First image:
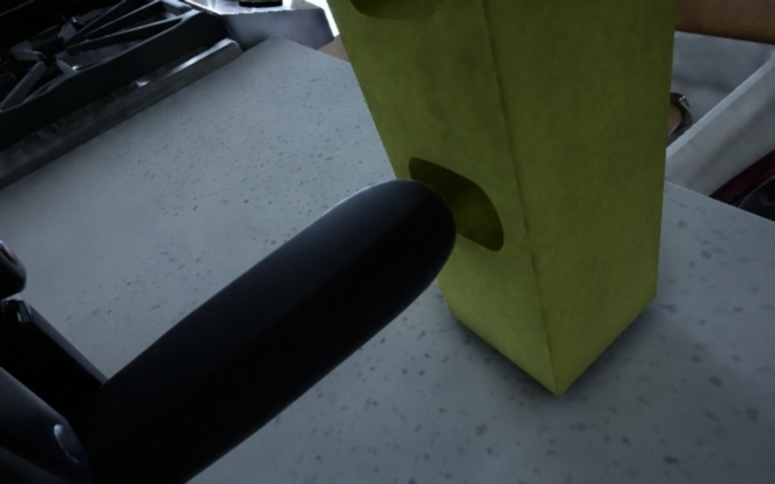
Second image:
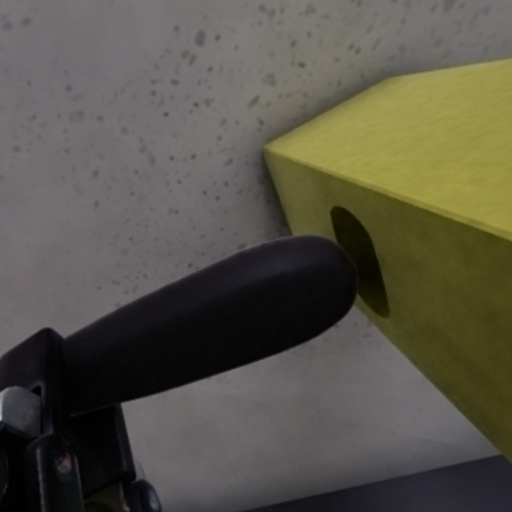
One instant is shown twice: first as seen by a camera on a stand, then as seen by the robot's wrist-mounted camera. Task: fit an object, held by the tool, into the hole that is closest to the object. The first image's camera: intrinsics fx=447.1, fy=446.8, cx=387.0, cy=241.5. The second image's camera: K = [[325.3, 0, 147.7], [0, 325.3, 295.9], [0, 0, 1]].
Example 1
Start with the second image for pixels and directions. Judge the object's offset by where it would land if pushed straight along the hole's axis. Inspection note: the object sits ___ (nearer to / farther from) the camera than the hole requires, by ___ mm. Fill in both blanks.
Nearer to, 2.6 mm
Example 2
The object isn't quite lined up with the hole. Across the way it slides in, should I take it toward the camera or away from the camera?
away
